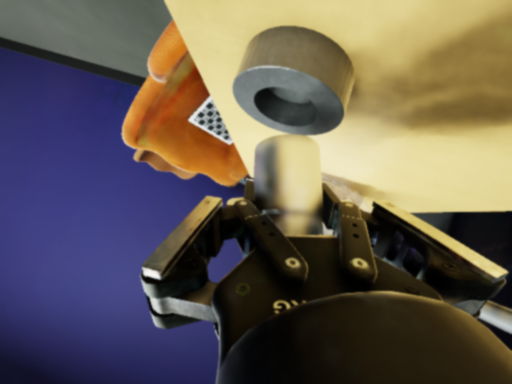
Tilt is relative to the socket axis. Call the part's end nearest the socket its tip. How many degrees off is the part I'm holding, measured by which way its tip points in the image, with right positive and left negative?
-18°
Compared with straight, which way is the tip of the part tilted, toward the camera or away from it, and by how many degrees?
Away from the camera, 4°
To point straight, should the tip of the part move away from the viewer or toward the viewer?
toward
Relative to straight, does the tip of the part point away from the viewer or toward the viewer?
away
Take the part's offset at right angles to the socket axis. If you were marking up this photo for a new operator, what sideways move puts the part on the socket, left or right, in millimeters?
Left, 10.5 mm
